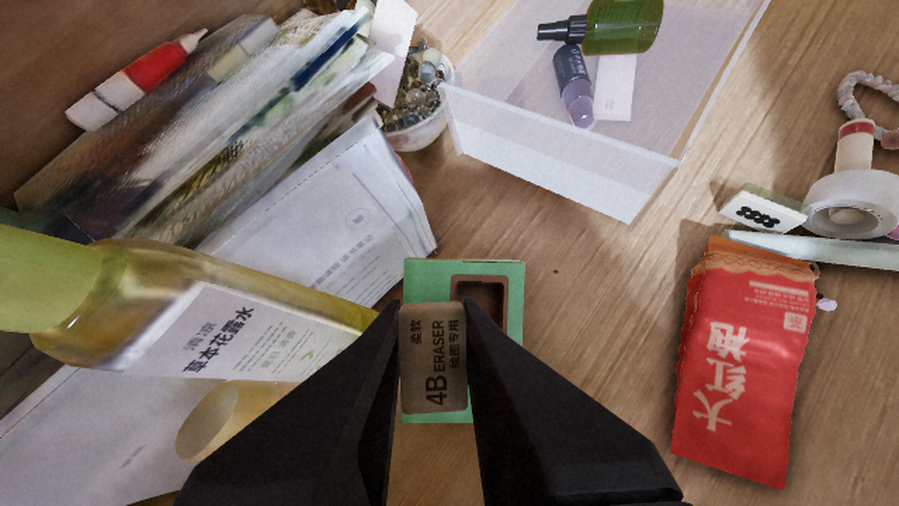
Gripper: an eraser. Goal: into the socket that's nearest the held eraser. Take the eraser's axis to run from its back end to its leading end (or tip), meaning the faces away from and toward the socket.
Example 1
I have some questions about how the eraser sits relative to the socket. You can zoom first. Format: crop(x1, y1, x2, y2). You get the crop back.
crop(360, 180, 560, 380)
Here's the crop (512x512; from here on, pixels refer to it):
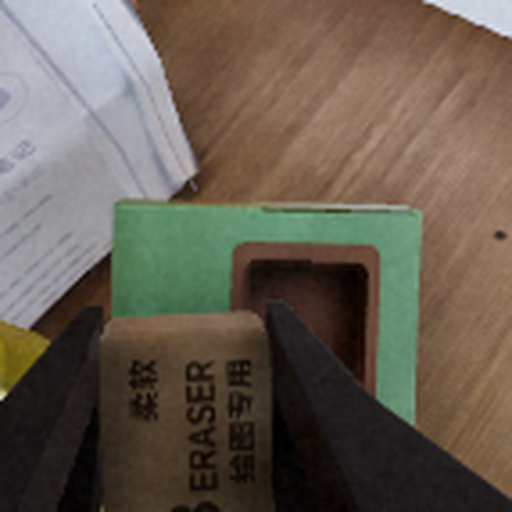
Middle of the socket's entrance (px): [303, 358]
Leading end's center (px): [187, 433]
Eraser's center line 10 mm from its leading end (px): [187, 458]
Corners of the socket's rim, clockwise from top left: [243, 260], [368, 262], [362, 454], [238, 453]
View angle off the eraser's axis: 21°
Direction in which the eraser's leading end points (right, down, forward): [-0.06, -0.05, 1.00]
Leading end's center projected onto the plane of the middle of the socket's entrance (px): [188, 371]
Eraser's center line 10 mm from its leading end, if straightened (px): [186, 458]

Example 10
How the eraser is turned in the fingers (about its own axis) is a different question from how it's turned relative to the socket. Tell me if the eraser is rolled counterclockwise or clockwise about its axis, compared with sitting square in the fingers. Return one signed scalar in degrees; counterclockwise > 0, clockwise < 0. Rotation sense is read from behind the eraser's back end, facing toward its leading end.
1

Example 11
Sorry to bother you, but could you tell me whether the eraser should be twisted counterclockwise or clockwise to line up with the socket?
Clockwise

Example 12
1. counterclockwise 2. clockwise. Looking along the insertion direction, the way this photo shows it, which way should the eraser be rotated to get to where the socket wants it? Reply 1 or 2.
2
